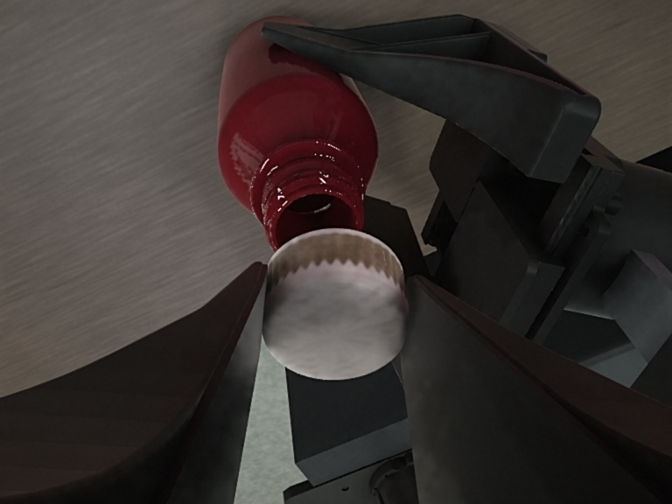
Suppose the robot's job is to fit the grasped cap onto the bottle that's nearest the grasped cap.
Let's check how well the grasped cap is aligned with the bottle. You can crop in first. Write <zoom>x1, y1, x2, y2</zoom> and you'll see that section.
<zoom>170, 90, 450, 370</zoom>
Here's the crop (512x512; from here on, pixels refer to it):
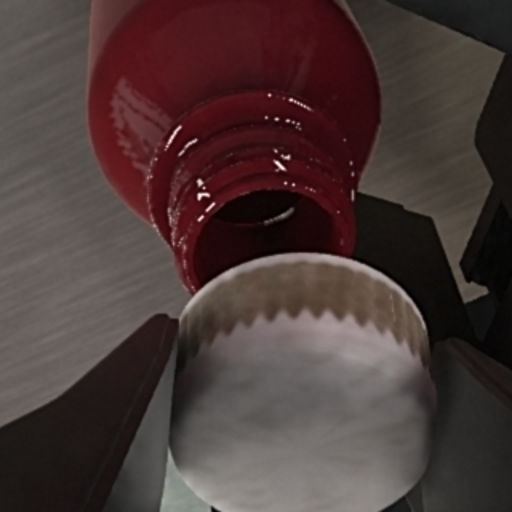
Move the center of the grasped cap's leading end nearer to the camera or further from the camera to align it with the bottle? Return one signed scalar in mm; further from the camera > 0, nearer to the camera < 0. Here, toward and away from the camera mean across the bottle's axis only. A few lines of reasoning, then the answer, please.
Leading end at [299, 353], bottle at [269, 256]
Gap along the axis ≈ 29.0 mm
Pushed straight on, it lands at [270, 231]
Its miss has a component of 24.0 px nearer to the camera
Scale that way ≈ 6.01 px/mm
Offset = 24.0 / 6.01 = 4.0 mm
Answer: 4.0
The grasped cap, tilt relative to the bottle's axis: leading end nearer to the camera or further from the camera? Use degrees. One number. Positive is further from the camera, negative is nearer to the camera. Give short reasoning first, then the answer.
Leading end at [299, 353]
10 mm back along its center line: [302, 414]
If it were straight, that would be at [312, 407]
The difference has a component of 4.9 px further from the camera
At about 6.88 px/mm, that's 4.9 / 6.88 = 0.7 mm
Its tail end leans asin(0.7 / 10) = 4° that way, so its leading end points nearer to the camera
Answer: -4
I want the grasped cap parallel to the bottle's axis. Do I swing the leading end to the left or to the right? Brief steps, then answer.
Leading end at [299, 353]
10 mm back along its center line: [302, 414]
If it were straight, that would be at [312, 407]
The difference has a component of 11.4 px to the left
At about 9.05 px/mm, that's 11.4 / 9.05 = 1.3 mm
Its tail end leans asin(1.3 / 10) = 7° that way, so its leading end points to the right
Answer: left
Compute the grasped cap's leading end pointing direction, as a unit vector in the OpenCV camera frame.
[-0.03, -0.63, 0.78]
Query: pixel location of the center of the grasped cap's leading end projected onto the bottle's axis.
[297, 381]
